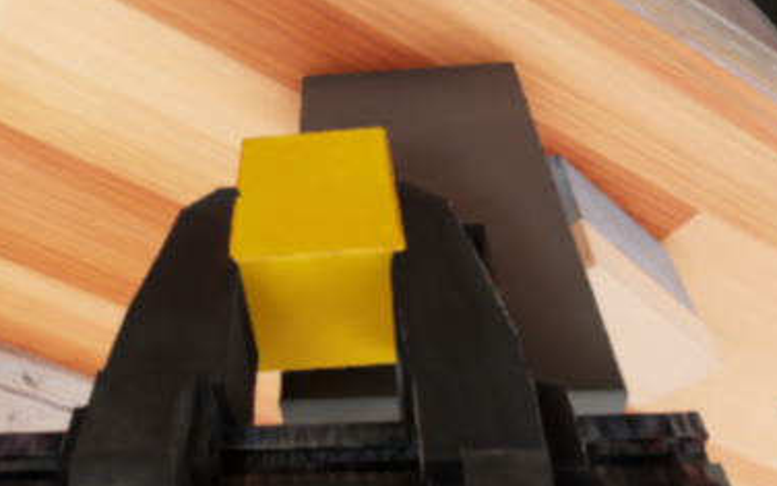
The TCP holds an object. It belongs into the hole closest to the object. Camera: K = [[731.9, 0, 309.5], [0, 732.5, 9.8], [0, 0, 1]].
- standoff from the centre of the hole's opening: 4.2 mm

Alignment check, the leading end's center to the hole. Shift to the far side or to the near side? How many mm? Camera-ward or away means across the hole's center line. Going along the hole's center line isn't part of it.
far side, 4.4 mm

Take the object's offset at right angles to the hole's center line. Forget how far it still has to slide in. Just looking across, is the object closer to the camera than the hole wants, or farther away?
closer

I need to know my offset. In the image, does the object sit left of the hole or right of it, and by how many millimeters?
Left of it, 19.0 mm
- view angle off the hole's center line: 38°
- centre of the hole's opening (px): (426, 285)

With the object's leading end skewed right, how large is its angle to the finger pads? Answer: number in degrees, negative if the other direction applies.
0

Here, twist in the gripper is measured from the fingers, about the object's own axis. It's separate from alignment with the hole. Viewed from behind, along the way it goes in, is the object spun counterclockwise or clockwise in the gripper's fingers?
counterclockwise

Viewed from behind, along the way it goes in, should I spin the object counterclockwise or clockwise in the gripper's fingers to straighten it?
clockwise
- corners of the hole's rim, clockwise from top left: (353, 230), (485, 223), (514, 352), (355, 358)
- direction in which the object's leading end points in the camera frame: [0.10, 0.86, 0.50]
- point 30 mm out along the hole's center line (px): (420, 174)

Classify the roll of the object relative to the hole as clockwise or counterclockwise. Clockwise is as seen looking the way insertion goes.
counterclockwise
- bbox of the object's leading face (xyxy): [253, 232, 412, 374]
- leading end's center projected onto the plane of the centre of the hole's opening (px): (332, 311)
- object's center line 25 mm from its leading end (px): (317, 203)
